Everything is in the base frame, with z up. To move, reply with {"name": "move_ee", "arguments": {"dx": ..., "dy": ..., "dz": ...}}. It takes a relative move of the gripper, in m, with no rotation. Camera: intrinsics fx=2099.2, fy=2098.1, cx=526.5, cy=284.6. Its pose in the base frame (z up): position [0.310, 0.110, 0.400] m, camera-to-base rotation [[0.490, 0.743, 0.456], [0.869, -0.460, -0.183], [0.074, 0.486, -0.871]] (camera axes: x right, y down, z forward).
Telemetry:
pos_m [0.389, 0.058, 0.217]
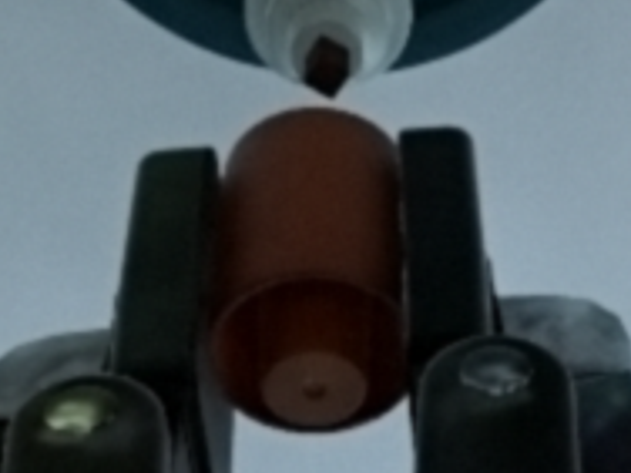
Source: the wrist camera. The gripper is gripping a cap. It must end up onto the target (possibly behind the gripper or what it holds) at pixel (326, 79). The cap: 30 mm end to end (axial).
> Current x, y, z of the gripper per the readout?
[0.389, 0.058, 0.217]

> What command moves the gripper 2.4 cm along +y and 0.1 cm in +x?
{"name": "move_ee", "arguments": {"dx": 0.001, "dy": 0.024, "dz": 0.000}}

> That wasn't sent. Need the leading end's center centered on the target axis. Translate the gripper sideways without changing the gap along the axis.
{"name": "move_ee", "arguments": {"dx": -0.006, "dy": 0.005, "dz": 0.000}}
